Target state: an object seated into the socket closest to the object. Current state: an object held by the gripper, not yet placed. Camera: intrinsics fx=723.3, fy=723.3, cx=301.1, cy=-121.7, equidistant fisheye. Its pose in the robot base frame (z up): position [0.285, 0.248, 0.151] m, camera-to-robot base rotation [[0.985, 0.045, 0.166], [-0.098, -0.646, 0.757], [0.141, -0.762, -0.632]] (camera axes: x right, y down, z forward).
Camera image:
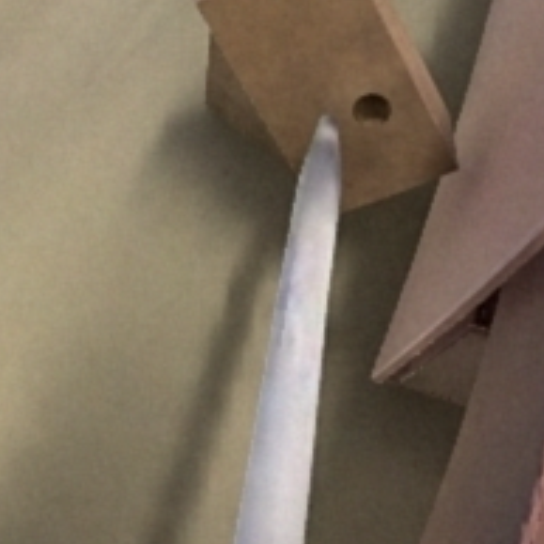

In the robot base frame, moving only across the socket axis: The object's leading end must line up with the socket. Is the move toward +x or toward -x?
+x

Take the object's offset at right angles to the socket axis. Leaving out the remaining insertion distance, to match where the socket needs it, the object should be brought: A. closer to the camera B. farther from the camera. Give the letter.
A
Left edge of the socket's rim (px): (351, 109)
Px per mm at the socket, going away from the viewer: 5.0
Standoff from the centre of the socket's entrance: 1 mm
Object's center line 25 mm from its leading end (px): (315, 227)
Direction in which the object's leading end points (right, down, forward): [0.11, -0.33, 0.94]

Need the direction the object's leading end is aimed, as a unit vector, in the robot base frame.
[0.24, 0.91, -0.32]

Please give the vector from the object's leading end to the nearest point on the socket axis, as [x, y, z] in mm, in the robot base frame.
[7.0, -0.3, 3.2]

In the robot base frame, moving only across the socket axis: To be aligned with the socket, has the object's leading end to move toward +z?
Yes
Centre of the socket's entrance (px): (371, 110)
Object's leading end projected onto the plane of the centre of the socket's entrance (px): (328, 119)

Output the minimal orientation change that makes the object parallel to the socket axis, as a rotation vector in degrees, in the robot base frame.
[-7, 2, -1]
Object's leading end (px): (328, 122)

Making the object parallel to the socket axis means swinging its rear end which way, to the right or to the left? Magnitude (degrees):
1° right

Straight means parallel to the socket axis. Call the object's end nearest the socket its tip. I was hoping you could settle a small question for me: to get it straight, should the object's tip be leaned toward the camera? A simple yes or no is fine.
No
